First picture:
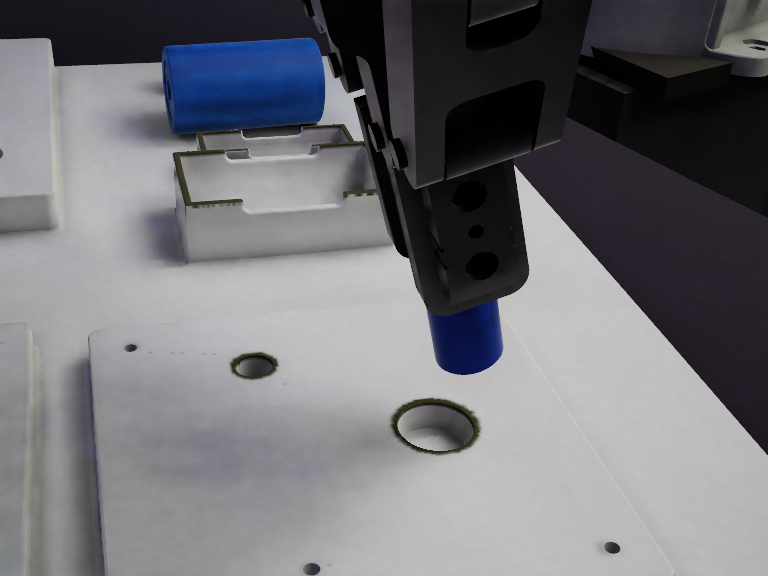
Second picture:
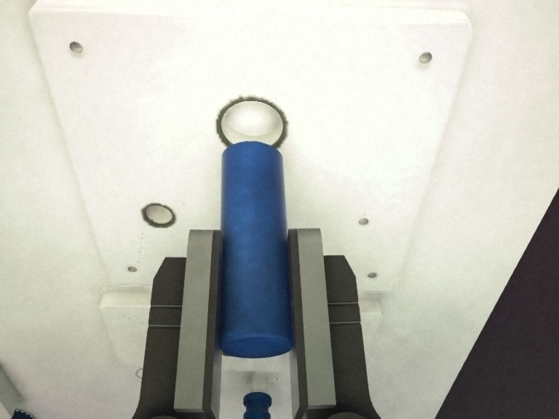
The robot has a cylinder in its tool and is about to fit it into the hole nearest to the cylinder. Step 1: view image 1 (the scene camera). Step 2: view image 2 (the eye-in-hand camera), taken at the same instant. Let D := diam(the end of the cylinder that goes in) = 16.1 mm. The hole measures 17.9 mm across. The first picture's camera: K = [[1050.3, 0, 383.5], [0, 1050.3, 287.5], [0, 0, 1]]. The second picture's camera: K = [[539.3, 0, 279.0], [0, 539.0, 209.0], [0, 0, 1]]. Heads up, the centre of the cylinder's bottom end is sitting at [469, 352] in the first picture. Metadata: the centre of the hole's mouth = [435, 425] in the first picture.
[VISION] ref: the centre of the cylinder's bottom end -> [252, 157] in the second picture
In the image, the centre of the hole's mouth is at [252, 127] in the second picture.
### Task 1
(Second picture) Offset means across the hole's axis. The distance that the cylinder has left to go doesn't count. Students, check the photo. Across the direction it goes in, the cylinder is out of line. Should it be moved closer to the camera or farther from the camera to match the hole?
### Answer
Farther
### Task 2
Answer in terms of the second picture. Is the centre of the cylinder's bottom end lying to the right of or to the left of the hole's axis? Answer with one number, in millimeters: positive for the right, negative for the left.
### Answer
+0.8
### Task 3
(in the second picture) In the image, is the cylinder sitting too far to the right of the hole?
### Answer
Yes
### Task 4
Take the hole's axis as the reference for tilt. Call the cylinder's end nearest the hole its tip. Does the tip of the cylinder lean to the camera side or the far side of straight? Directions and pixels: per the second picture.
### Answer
It leans to the camera side, by 14°.
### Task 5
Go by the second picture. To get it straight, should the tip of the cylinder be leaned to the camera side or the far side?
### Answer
Lean it 14° to the far side.
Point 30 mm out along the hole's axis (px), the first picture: [446, 318]
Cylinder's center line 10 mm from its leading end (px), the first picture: [464, 319]
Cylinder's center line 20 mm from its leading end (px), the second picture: [253, 226]
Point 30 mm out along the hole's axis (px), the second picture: [246, 199]
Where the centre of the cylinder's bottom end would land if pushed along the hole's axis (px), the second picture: [255, 110]
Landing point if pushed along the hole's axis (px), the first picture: [460, 425]
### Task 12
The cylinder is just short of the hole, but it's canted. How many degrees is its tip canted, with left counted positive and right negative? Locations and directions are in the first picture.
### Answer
-12°
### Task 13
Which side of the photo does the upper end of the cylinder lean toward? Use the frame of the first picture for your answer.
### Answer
The left.
